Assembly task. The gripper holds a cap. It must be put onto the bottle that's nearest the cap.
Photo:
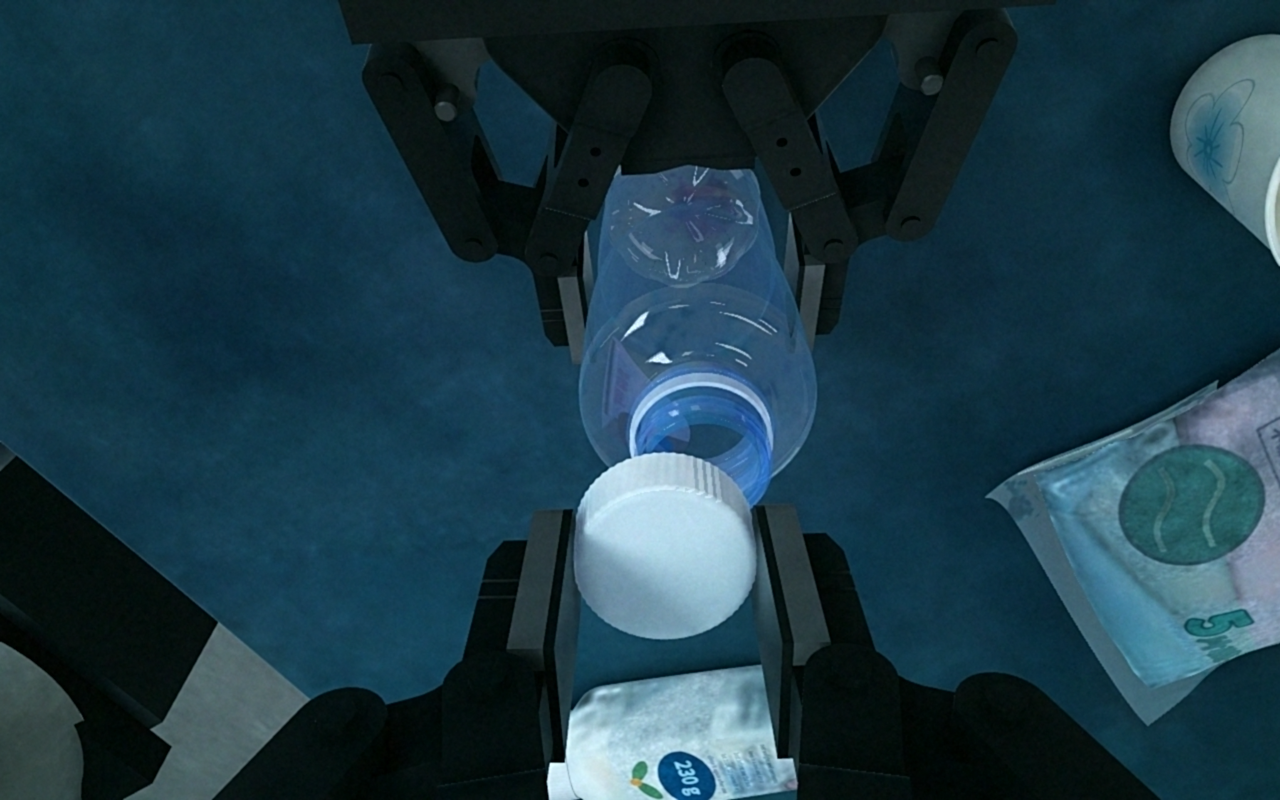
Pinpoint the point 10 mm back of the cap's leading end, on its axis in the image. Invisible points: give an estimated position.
(665, 562)
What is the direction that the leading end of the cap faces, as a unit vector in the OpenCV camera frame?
[0.00, -0.43, 0.90]
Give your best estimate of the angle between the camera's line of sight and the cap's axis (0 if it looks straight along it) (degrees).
33°
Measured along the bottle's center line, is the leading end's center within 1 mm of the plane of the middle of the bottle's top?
No
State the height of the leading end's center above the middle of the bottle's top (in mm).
29.8 mm
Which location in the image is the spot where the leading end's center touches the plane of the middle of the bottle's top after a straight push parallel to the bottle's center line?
(661, 441)
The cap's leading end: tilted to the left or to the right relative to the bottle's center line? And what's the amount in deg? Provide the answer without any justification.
Left, 1°
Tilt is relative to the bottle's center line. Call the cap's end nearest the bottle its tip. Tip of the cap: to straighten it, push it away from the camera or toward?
Toward
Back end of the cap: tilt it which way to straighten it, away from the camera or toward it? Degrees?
Away from the camera, 4°
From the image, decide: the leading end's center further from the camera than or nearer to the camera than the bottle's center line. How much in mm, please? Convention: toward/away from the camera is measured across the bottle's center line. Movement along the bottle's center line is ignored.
Nearer, 8.4 mm
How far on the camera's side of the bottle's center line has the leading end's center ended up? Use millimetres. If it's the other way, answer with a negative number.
+8.4
